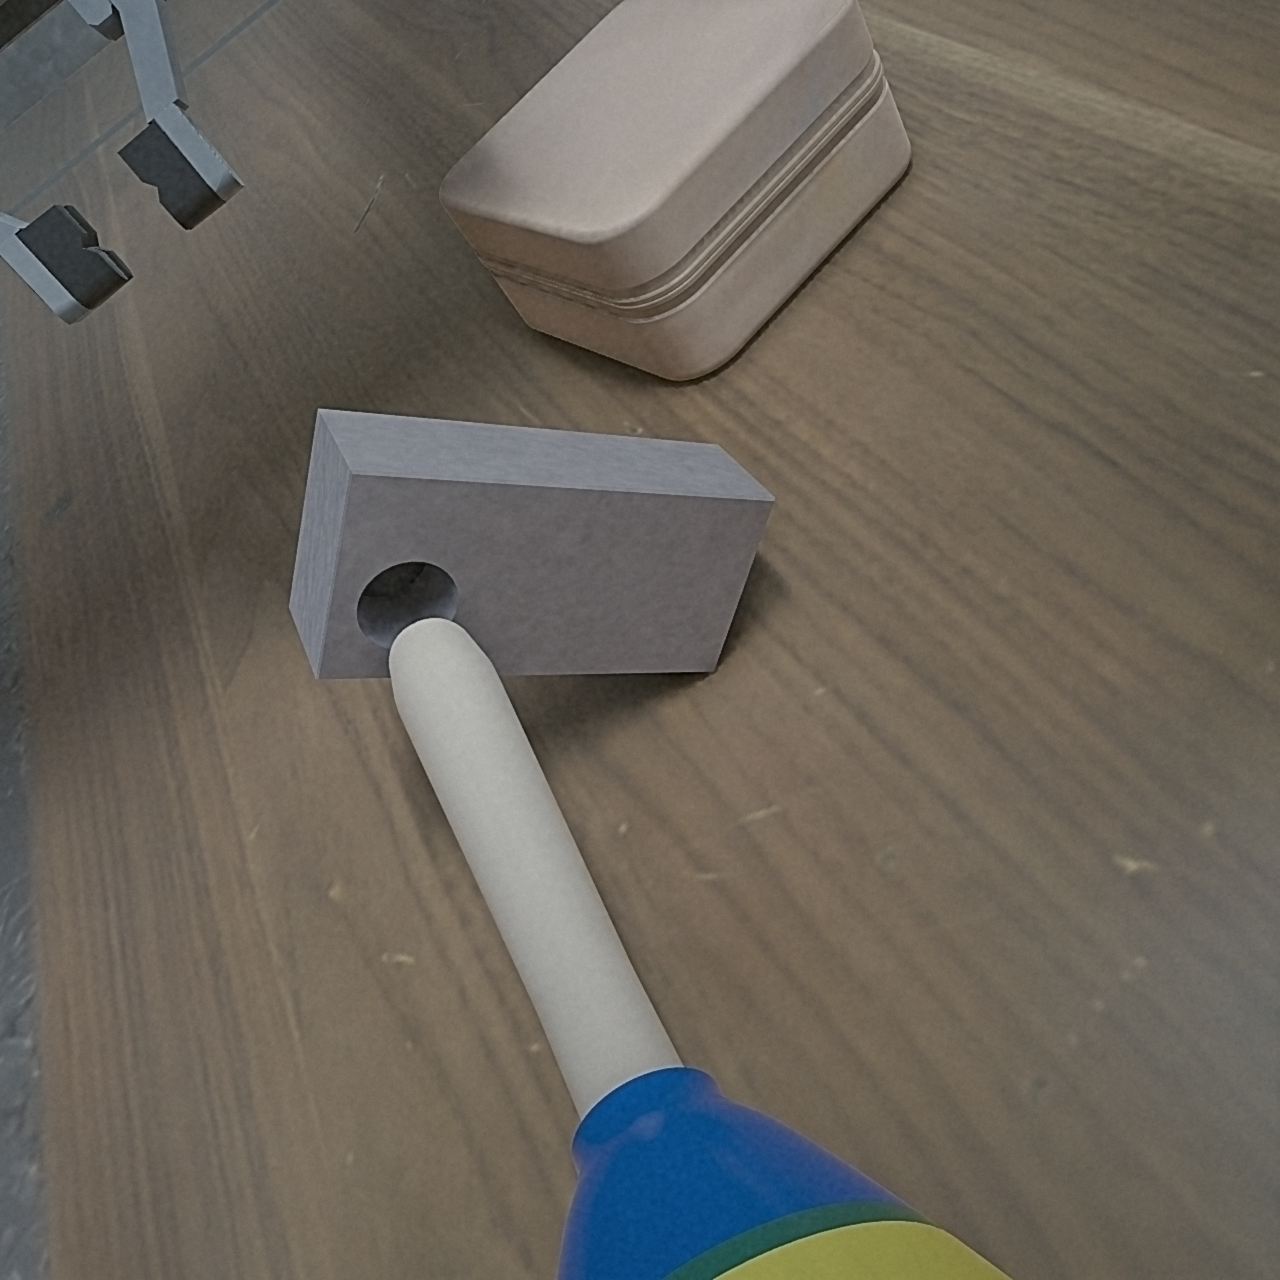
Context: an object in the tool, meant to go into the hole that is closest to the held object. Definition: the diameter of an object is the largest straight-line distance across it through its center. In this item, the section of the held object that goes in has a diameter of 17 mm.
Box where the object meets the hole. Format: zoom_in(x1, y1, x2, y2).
zoom_in(240, 410, 700, 870)
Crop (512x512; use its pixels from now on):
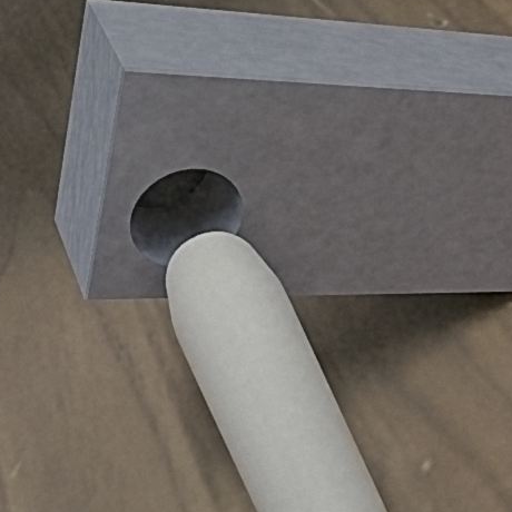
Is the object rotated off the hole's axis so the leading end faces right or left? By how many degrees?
2 degrees right
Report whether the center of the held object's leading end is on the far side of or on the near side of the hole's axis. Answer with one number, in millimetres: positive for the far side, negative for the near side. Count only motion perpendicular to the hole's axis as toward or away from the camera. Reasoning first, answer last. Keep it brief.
Leading end at (209, 265), hole at (187, 218)
Gap along the axis ≈ 8.2 mm
Pushed straight in, it lands at (194, 236)
Its miss has a component of 19.4 px to the far side
Scale that way ≈ 5.08 px/mm
Offset = 19.4 / 5.08 = 3.8 mm
Final answer: 3.8
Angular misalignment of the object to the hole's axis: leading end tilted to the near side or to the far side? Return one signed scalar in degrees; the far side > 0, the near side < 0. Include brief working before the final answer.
If it were straight, the object would be seen about 38° from end-on
It's seen about 33° from end-on
Its back end leans 38 - 33 = 5° to the near side, so its leading end points to the far side
Final answer: 5
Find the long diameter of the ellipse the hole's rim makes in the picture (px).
116
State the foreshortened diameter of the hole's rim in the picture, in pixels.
93
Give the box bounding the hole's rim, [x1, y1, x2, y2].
[129, 168, 242, 266]
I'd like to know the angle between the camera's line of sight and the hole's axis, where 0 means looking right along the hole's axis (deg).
36
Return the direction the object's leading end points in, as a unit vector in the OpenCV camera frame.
[-0.36, -0.49, 0.80]
